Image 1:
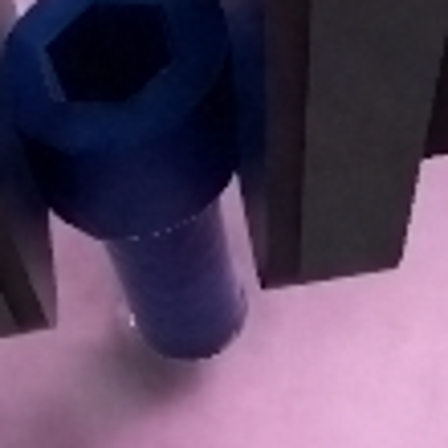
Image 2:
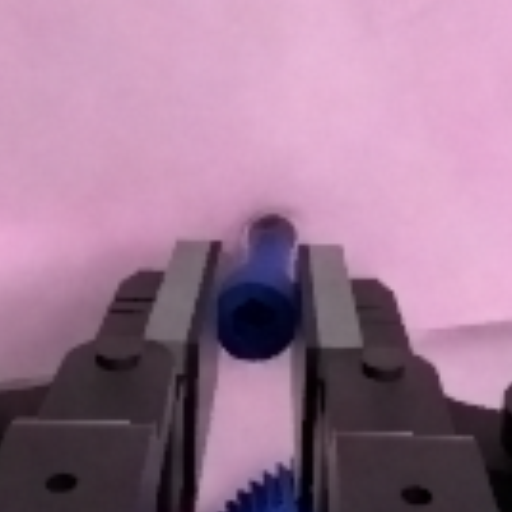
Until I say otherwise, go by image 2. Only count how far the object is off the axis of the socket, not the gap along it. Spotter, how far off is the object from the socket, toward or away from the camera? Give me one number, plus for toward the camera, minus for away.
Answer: -1.5 mm

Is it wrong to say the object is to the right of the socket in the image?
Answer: Yes

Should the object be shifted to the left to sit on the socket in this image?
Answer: No

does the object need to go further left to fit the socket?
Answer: no

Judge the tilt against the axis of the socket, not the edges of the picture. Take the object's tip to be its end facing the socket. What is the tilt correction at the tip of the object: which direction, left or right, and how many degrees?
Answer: Left, 10°

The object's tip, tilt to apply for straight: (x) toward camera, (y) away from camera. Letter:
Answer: x
